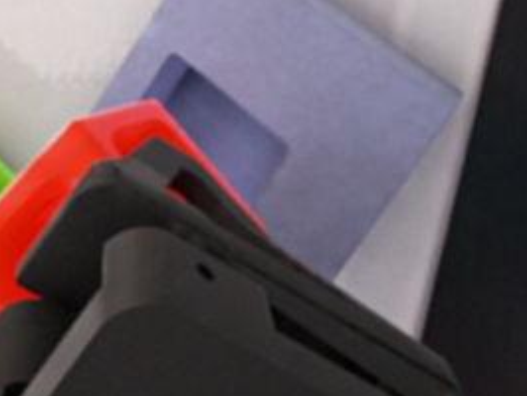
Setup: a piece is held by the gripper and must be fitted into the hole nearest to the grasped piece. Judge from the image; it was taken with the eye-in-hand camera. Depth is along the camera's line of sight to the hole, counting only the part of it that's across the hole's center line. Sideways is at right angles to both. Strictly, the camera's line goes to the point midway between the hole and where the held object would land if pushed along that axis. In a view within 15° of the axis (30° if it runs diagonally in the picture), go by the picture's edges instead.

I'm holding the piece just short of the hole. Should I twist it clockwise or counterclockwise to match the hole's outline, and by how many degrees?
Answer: Counterclockwise, 10 degrees.
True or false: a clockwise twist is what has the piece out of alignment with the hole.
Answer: True
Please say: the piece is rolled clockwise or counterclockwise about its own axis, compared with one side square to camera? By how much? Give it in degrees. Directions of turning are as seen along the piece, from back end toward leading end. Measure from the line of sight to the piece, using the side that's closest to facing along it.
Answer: 11 degrees counterclockwise
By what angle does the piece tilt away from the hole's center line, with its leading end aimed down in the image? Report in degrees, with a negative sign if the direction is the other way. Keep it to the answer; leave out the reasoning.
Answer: 0
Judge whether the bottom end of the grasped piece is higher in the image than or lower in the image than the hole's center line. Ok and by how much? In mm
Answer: 9.6 mm lower
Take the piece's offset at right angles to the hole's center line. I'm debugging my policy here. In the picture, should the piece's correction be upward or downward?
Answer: Upward
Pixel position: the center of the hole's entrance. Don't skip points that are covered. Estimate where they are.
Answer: (188, 157)
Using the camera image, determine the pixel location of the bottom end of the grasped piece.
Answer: (153, 219)
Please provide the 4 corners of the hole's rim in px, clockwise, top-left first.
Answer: (171, 49), (291, 147), (205, 271), (95, 167)
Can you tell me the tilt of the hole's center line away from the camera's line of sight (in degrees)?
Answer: 25
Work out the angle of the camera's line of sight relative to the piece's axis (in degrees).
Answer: 27
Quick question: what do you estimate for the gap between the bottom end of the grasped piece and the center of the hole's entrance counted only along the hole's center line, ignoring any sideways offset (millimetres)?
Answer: 34.9
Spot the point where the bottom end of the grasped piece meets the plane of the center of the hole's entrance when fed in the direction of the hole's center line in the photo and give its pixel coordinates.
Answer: (203, 187)
